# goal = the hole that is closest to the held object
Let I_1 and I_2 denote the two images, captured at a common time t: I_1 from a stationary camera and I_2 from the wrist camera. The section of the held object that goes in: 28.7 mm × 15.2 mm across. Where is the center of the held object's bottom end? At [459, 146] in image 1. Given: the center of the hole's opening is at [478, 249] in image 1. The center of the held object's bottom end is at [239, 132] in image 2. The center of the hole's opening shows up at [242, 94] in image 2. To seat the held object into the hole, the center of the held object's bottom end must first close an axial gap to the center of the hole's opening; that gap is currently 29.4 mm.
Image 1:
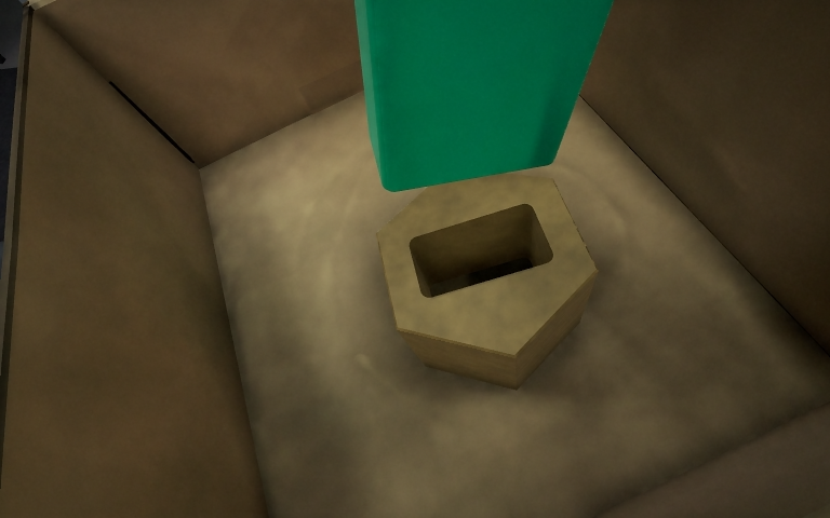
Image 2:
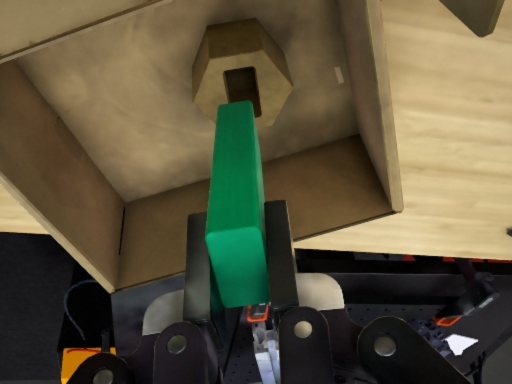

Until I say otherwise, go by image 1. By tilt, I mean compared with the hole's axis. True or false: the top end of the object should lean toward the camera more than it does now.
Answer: True
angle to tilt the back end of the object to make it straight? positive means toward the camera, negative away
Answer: +4°
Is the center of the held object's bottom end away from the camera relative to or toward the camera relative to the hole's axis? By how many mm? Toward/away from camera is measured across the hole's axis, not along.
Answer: away, 3.9 mm
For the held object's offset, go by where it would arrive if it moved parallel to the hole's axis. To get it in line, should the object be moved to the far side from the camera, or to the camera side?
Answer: To the camera side, 3.9 mm.
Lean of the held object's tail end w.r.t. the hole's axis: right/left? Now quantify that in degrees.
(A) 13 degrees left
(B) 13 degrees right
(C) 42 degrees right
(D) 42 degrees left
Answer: B
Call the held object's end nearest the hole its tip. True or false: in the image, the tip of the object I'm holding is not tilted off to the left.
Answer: False
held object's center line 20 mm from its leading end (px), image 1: [473, 29]
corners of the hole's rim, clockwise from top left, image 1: [407, 239], [530, 201], [556, 260], [422, 300]
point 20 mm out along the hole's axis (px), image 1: [468, 197]
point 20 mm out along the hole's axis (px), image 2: [246, 119]
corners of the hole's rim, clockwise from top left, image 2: [221, 71], [255, 65], [262, 116], [231, 121]
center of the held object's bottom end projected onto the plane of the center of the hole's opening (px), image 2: [234, 95]
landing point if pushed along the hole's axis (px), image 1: [475, 234]
